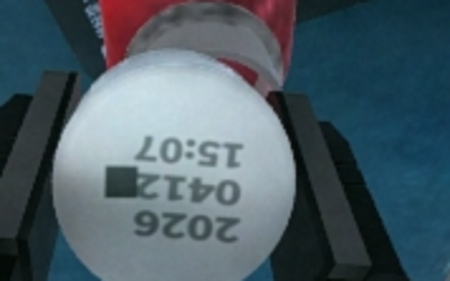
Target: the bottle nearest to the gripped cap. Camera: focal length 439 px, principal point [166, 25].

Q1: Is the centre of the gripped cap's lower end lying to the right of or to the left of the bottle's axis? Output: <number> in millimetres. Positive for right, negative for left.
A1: -8.4
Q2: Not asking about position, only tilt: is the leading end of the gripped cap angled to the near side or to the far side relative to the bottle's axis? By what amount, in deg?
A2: Far side, 24 deg
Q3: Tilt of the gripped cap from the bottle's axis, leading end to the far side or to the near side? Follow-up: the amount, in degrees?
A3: Far side, 24 deg
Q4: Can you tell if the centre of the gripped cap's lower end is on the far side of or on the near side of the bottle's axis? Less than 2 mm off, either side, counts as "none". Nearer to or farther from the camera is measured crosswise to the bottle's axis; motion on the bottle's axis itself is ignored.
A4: none
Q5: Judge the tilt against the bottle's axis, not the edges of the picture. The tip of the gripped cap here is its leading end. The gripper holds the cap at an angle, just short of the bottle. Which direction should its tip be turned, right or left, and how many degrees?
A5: Right, 4 degrees
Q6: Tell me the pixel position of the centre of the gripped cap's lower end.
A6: [170, 150]
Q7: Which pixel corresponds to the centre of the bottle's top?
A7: [208, 117]
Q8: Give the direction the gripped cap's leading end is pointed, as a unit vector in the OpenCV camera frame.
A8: [-0.04, -0.04, 1.00]
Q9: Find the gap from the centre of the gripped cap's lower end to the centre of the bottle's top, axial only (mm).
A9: 10.9 mm
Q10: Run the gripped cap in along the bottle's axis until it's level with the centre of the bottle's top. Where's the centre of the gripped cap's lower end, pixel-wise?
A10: [170, 115]
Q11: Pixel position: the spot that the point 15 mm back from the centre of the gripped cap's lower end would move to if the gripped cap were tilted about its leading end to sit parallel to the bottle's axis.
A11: [170, 214]
